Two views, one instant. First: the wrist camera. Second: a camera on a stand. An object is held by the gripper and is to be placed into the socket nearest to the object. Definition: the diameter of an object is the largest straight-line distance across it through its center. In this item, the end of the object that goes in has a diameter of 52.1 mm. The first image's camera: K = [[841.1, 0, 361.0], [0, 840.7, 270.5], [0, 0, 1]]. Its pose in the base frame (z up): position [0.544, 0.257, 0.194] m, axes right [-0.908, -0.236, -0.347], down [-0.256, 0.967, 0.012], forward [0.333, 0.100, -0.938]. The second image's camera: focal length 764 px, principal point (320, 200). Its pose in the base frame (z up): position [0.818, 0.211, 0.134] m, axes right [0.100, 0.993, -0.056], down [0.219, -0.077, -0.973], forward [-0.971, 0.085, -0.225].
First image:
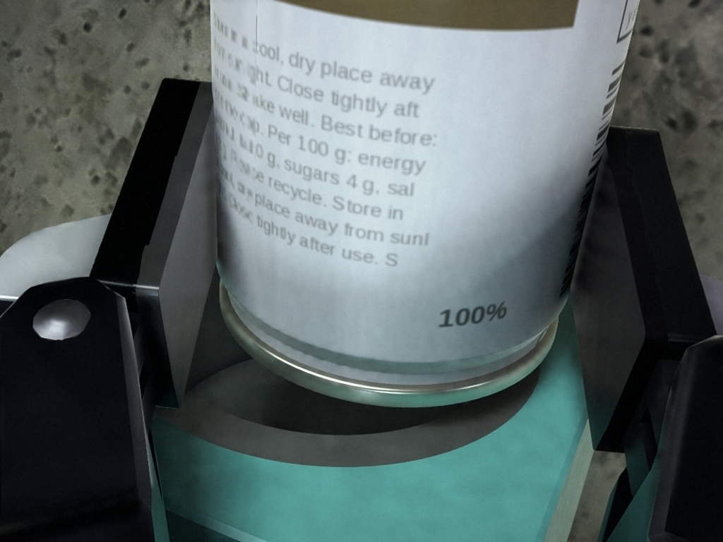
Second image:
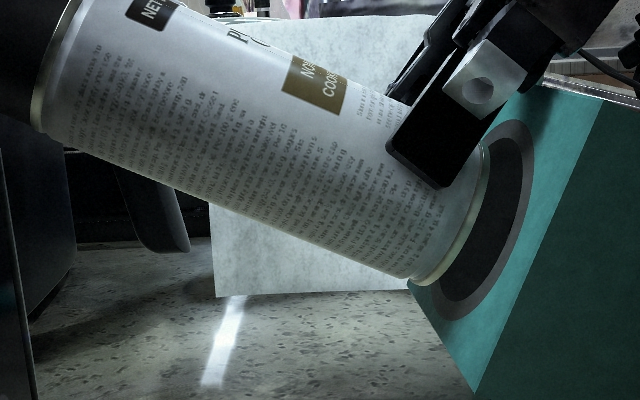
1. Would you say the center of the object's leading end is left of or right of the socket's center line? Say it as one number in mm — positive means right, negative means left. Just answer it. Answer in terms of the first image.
8.7
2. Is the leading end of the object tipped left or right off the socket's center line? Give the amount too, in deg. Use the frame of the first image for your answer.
0.0°
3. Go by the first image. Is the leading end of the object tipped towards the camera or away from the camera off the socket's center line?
away
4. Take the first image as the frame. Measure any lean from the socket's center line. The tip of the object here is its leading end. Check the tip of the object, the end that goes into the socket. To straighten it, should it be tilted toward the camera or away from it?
Toward the camera
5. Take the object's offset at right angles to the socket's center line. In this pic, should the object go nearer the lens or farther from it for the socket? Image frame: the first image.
Farther
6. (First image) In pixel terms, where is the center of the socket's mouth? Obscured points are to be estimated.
(330, 324)
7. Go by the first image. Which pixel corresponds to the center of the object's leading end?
(388, 298)
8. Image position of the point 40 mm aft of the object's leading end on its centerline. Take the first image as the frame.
(416, 40)
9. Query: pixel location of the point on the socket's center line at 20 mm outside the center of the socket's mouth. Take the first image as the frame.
(338, 209)
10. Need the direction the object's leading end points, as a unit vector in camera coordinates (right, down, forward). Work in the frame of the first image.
[-0.07, 0.85, 0.52]
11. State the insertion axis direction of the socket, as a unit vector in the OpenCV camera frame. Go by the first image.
[-0.08, 0.88, 0.47]
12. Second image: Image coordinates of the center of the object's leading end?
(449, 213)
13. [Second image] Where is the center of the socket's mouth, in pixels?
(477, 218)
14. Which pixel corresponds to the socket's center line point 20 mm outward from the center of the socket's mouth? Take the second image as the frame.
(419, 198)
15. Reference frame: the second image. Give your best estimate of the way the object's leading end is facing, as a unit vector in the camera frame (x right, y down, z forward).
[0.91, 0.38, 0.16]
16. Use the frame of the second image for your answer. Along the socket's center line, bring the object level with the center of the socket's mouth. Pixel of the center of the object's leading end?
(466, 219)
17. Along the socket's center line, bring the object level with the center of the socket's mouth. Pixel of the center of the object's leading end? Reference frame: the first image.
(384, 333)
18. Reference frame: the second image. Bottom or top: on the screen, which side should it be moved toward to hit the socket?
top
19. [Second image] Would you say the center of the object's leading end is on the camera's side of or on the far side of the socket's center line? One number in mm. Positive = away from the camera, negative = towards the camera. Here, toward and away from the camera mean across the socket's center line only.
8.6
